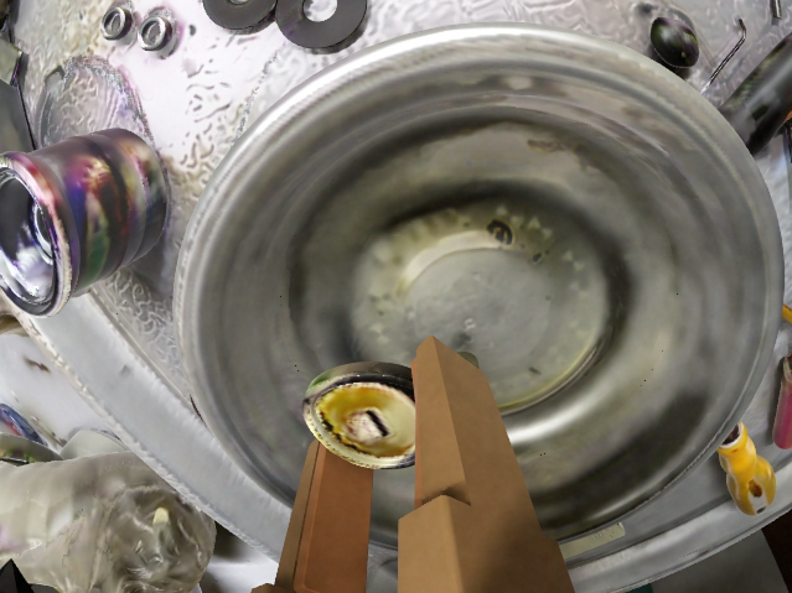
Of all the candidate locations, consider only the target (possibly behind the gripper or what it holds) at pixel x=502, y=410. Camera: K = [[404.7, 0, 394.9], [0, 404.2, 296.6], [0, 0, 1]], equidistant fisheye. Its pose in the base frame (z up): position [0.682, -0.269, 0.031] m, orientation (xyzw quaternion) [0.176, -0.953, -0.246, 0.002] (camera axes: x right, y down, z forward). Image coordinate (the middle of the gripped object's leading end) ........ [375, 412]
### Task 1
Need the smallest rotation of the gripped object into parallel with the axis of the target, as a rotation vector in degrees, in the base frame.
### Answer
[-2, 4, 0]

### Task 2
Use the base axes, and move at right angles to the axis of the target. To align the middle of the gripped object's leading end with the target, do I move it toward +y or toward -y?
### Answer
-y

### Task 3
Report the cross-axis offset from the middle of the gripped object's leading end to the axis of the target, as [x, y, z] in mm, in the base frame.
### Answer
[-25.1, -6.9, 0.0]

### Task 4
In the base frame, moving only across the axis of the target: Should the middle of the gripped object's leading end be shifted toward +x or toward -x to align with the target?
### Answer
-x

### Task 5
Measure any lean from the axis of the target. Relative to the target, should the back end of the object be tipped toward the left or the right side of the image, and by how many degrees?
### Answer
Toward the left side, 4 degrees

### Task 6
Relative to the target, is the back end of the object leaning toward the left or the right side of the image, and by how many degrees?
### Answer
Toward the right side, 4 degrees

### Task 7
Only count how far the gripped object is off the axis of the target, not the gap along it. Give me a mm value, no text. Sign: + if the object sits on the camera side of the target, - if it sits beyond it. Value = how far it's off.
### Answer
3.9

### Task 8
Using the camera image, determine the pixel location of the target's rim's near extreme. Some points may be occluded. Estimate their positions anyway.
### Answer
[517, 68]

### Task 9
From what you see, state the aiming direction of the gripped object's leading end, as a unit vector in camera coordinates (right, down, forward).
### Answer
[0.01, -0.47, 0.88]

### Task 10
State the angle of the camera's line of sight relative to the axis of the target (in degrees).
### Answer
45 degrees

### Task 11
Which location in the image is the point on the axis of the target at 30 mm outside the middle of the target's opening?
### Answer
[521, 537]

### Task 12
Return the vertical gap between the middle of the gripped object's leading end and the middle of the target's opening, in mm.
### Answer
4.1 mm

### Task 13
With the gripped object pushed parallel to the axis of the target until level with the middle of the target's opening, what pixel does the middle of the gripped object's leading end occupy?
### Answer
[377, 398]
